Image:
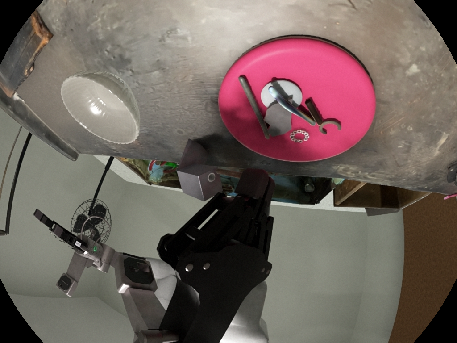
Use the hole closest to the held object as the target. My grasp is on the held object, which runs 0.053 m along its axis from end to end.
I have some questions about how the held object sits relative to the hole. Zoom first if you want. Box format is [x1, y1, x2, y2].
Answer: [170, 110, 270, 210]
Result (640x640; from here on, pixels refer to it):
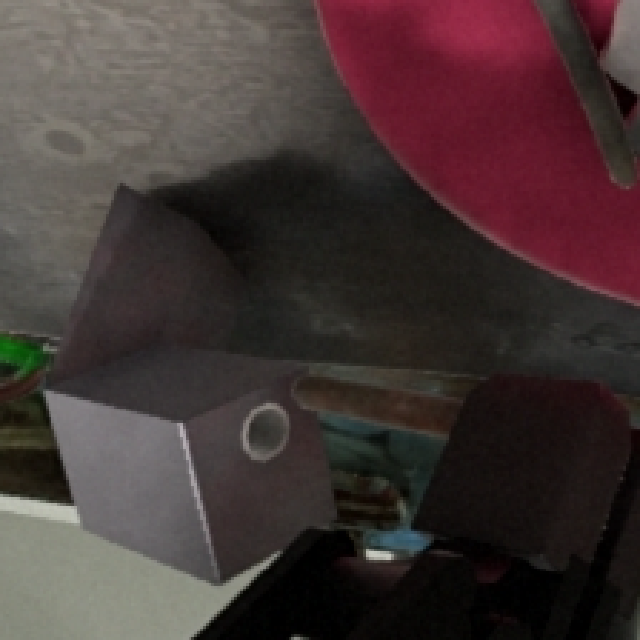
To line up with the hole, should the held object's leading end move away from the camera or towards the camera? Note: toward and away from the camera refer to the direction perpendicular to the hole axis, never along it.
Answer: Towards
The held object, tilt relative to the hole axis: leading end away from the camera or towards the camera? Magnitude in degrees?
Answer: 0 degrees
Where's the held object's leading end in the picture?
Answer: [298, 389]
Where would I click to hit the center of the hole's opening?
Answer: [266, 432]
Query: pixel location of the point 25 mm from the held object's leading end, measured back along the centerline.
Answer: [432, 412]
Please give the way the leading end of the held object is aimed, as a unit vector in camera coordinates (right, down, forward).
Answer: [-0.70, -0.12, 0.70]
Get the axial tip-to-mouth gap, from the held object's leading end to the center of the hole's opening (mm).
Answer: 1.8 mm
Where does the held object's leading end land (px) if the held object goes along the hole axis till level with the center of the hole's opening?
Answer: [290, 387]
